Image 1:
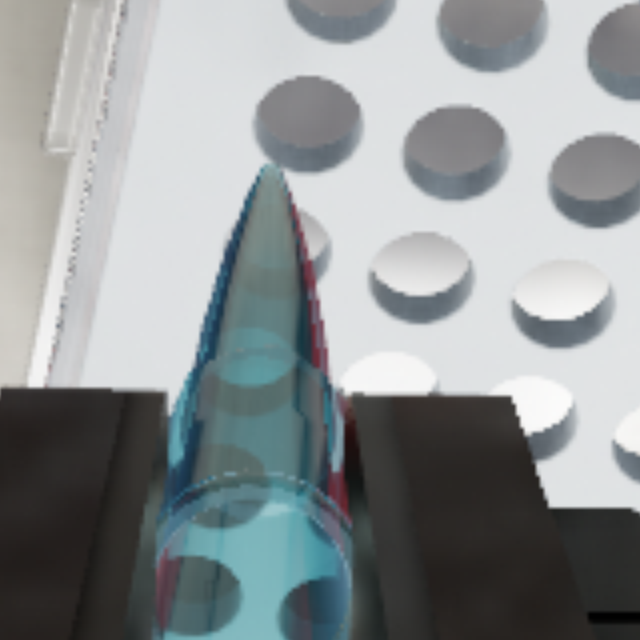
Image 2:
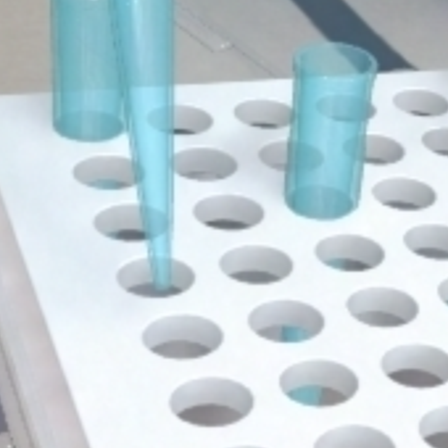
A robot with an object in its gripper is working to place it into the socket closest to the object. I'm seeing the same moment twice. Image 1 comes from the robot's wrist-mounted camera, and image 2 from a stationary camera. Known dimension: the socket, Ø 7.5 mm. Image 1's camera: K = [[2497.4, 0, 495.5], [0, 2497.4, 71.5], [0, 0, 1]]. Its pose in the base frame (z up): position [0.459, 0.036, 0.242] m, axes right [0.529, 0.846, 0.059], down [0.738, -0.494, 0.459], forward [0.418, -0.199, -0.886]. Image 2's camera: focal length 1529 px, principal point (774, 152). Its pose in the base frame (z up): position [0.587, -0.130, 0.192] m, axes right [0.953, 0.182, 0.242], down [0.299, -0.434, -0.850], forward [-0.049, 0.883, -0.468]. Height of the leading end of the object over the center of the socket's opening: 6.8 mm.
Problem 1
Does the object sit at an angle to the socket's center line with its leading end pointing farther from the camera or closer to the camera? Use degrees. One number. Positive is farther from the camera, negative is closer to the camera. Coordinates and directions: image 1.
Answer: 16
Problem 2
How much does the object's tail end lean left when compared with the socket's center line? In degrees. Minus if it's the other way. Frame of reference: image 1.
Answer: 0
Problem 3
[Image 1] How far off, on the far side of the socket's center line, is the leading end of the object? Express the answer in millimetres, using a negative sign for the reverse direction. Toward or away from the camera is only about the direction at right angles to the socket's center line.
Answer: 0.0
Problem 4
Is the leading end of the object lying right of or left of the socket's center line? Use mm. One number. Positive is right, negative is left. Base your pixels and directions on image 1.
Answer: -2.5
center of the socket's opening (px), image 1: (308, 125)
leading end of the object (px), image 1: (271, 172)
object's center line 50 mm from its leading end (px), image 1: (259, 417)
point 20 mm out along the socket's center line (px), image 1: (306, 278)
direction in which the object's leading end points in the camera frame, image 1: [-0.08, -0.19, 0.98]
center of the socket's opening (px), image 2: (182, 334)
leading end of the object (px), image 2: (162, 286)
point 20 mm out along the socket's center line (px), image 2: (195, 168)
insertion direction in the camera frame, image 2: [-0.24, 0.85, 0.47]
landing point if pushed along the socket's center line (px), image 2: (158, 340)
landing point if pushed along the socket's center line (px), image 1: (273, 124)
